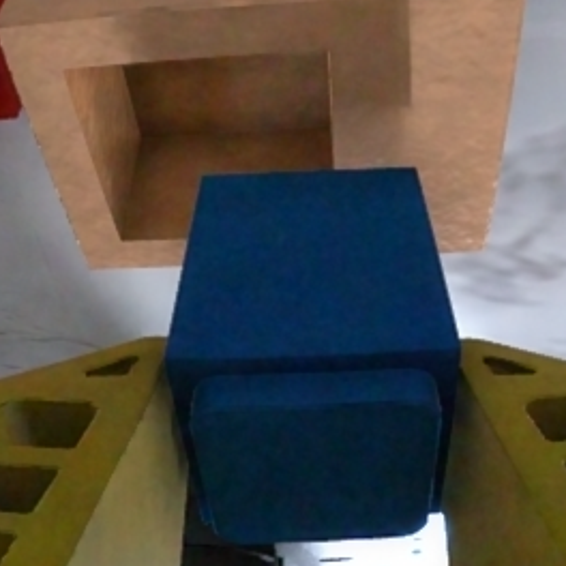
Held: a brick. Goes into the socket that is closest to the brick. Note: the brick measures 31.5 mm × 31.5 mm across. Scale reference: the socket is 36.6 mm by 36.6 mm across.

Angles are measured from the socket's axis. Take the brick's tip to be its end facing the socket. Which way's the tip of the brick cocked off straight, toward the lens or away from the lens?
Away
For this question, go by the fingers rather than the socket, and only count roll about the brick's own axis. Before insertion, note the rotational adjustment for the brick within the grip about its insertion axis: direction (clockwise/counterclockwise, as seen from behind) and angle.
Clockwise, 2°
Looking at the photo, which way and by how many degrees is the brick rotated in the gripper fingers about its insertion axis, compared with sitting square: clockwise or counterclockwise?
counterclockwise, 2°
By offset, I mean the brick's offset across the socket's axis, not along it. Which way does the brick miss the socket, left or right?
right
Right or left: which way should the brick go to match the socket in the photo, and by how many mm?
Left, 15.9 mm
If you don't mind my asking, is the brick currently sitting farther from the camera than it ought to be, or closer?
farther
